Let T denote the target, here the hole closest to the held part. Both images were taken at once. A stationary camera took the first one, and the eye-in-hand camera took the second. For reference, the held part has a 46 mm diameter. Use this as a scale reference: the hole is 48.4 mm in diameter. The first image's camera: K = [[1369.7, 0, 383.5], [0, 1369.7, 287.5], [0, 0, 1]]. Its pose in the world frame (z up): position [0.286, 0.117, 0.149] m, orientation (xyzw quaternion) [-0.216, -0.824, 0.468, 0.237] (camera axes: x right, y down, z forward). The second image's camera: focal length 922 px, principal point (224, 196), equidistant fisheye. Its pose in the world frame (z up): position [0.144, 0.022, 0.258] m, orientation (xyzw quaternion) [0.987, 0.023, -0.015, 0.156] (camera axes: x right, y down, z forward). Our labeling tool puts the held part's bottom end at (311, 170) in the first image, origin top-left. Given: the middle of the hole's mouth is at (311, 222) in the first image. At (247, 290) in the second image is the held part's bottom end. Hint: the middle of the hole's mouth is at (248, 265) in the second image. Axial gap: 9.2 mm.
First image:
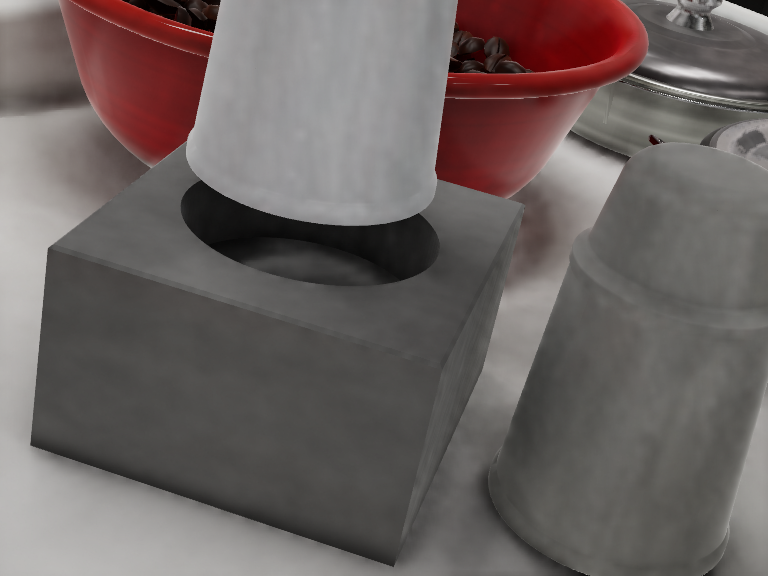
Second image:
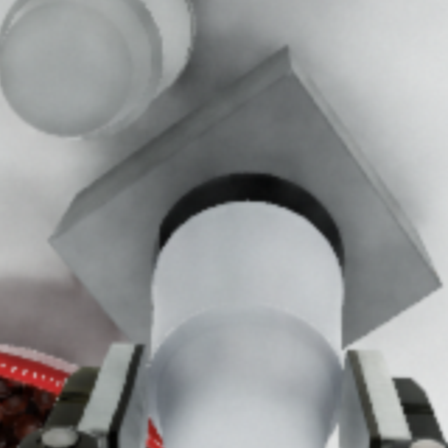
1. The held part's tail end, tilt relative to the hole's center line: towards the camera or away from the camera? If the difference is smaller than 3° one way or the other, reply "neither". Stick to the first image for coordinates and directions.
neither
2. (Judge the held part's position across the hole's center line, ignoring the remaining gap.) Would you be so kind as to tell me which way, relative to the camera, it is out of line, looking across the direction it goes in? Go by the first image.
Away from the camera
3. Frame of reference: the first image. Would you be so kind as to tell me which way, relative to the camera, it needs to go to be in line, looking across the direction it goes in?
Toward the camera
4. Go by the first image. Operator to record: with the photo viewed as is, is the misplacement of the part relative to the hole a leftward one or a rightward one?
Leftward
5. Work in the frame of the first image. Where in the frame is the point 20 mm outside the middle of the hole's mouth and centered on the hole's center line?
(330, 122)
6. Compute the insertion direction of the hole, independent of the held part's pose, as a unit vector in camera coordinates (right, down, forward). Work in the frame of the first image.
[-0.19, 0.87, 0.45]
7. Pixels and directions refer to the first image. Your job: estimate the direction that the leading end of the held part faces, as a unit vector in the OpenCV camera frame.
[-0.18, 0.87, 0.45]
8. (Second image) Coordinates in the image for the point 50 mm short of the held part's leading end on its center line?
(245, 394)
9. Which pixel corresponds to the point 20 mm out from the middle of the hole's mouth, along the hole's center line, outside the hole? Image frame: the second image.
(247, 297)
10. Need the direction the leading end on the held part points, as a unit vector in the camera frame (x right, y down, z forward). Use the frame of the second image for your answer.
[0.03, -0.31, 0.95]
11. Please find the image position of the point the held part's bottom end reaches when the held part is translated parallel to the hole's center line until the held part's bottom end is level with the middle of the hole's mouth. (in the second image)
(248, 275)
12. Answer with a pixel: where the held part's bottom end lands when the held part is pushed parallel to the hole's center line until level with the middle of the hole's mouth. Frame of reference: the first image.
(303, 215)
